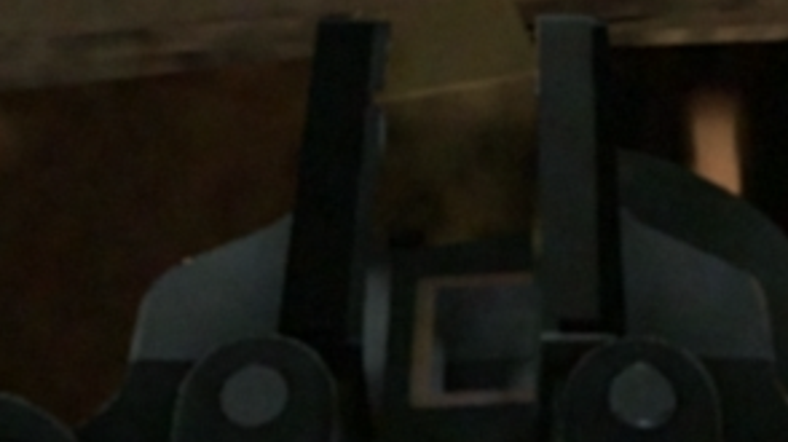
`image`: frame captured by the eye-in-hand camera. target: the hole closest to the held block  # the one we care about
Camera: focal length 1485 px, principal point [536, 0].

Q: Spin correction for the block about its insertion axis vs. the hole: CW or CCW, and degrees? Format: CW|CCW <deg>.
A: CW 14
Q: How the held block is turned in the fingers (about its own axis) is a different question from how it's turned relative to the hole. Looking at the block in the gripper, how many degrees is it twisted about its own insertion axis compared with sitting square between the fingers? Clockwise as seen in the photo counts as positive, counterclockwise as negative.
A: -14°
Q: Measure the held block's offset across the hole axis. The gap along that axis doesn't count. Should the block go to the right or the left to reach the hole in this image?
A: The right
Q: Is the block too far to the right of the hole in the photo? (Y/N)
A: N
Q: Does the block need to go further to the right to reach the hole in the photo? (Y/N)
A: Y
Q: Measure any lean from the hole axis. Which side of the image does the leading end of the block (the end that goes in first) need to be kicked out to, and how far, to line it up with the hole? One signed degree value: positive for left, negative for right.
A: -6°
